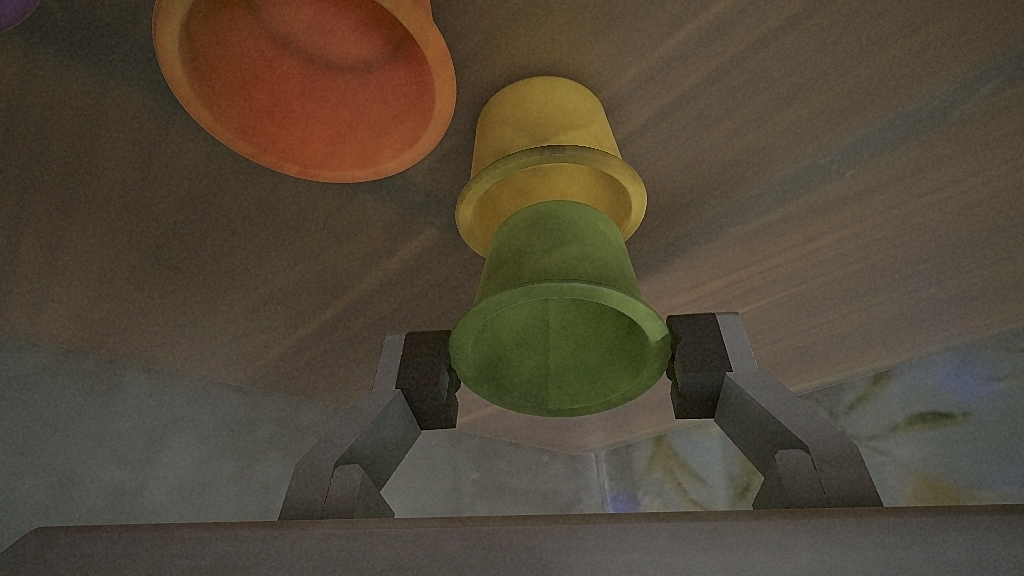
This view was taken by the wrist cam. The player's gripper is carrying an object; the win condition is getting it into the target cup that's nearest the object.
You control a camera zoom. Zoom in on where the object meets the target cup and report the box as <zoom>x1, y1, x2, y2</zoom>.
<zoom>360, 40, 760, 440</zoom>
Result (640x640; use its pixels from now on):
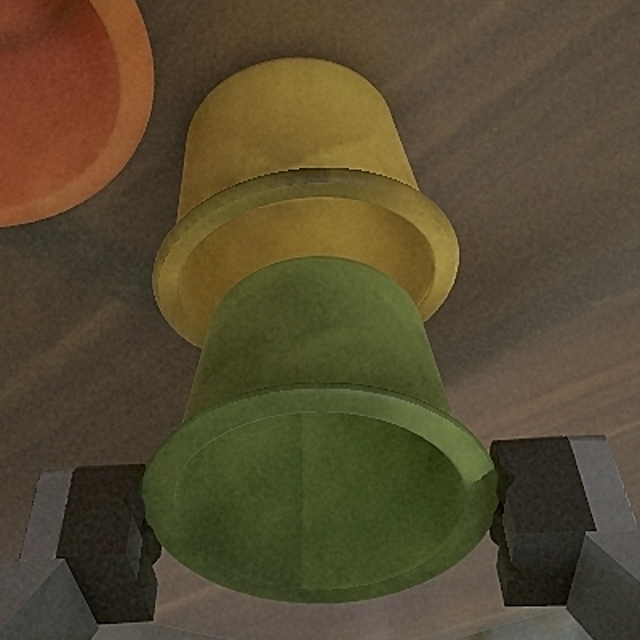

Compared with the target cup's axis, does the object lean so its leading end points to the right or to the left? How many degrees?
4° right

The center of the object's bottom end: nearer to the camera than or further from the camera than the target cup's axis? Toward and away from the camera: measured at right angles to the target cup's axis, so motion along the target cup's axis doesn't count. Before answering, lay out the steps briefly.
Leading end at (314, 338), target cup at (305, 289)
Gap along the axis ≈ 13.3 mm
Pushed straight in, it lands at (307, 277)
Its miss has a component of 12.1 px nearer to the camera
Scale that way ≈ 3.4 px/mm
Offset = 12.1 / 3.4 = 3.6 mm
Final answer: Nearer

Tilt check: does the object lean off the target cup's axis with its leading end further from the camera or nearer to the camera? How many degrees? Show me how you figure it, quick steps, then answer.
If it were straight, the object would be seen about 56° from end-on
It's seen about 42° from end-on
Its tail end leans 56 - 42 = 14° nearer to the camera, so its leading end points further from the camera
Final answer: 14° further

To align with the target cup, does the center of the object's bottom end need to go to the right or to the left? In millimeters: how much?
0.6 mm left
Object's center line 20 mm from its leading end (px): (316, 424)
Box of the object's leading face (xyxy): [208, 251, 422, 411]
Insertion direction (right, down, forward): [-0.05, -0.86, 0.51]
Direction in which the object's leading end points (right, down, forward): [0.04, -0.71, 0.70]
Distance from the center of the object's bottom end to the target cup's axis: 3.6 mm
